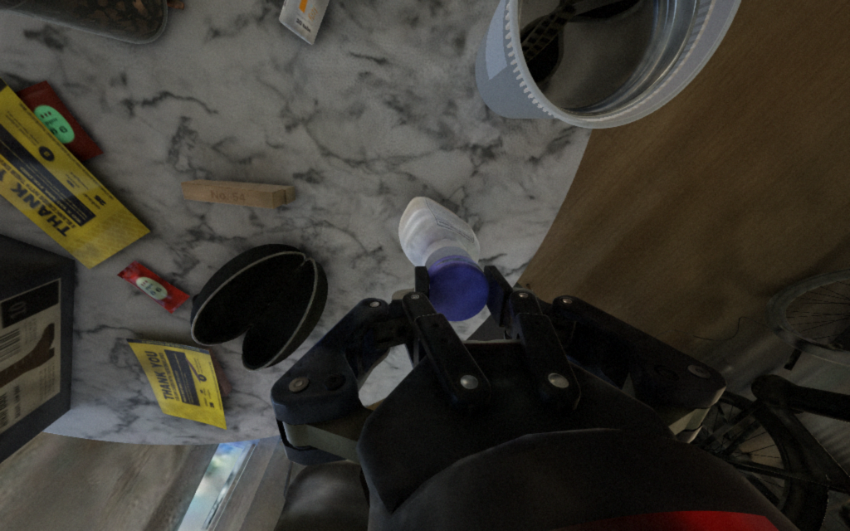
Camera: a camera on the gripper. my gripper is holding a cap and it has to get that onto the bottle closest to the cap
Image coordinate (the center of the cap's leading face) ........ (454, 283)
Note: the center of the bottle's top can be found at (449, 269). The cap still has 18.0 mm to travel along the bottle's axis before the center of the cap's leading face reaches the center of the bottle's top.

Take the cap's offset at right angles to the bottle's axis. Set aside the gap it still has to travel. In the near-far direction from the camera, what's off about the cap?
It's too far from the camera.
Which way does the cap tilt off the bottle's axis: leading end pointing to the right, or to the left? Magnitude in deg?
0°
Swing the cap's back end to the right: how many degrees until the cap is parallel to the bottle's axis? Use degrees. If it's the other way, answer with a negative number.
0
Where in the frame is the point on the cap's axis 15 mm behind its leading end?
(458, 295)
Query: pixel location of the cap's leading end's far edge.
(462, 308)
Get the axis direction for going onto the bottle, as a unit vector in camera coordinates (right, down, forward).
[-0.07, -0.41, 0.91]
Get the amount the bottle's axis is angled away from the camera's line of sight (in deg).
27°
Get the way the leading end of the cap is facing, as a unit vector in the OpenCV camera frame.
[-0.06, -0.41, 0.91]
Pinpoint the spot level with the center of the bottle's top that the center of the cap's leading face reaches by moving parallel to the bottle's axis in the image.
(449, 271)
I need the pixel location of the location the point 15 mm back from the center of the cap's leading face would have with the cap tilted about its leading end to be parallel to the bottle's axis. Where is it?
(458, 295)
